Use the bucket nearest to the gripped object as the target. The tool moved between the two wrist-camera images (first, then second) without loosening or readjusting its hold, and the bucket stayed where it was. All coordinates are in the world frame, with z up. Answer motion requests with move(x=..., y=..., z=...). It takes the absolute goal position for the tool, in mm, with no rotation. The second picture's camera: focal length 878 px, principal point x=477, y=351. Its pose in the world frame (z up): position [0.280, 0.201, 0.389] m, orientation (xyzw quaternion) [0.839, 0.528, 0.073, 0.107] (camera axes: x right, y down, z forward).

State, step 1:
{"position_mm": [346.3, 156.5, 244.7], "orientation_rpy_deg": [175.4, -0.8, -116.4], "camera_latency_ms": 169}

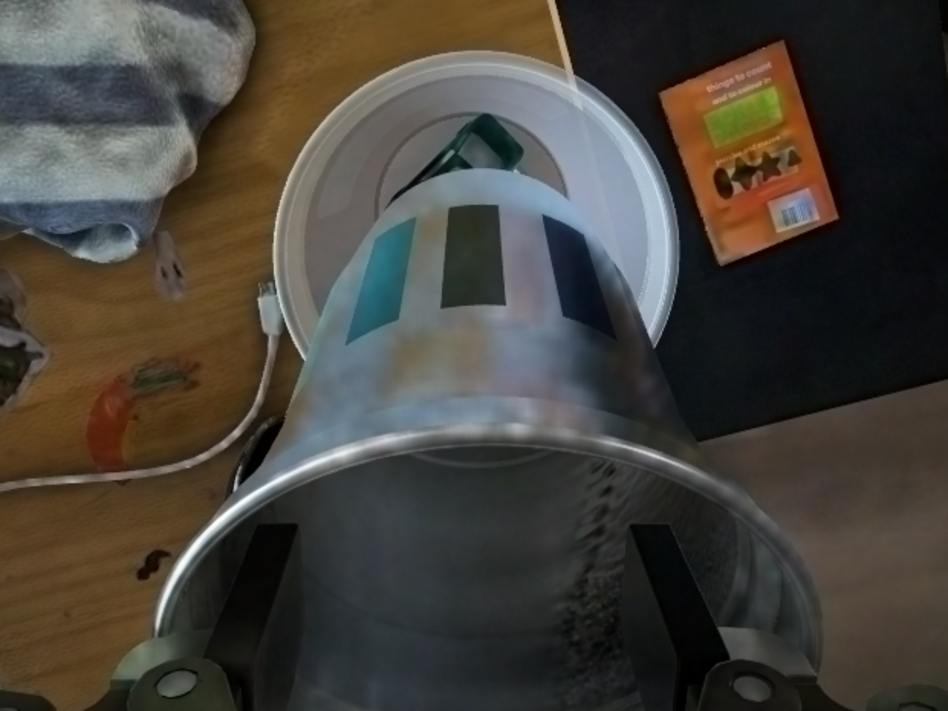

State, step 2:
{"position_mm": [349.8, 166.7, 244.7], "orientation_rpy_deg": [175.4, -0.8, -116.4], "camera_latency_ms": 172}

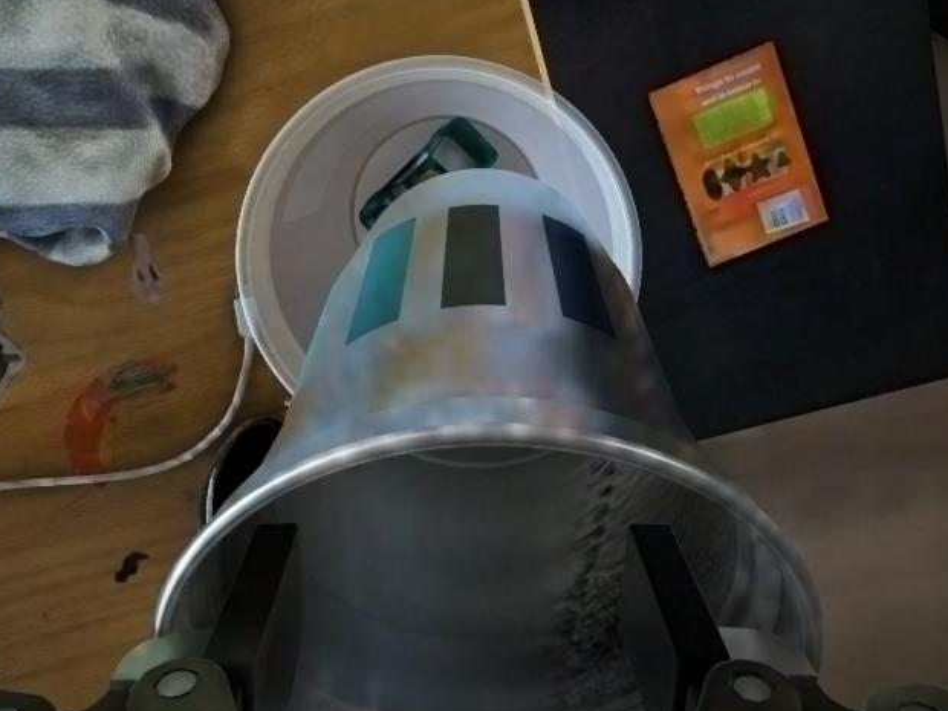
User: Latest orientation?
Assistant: [175.4, -0.8, -116.4]
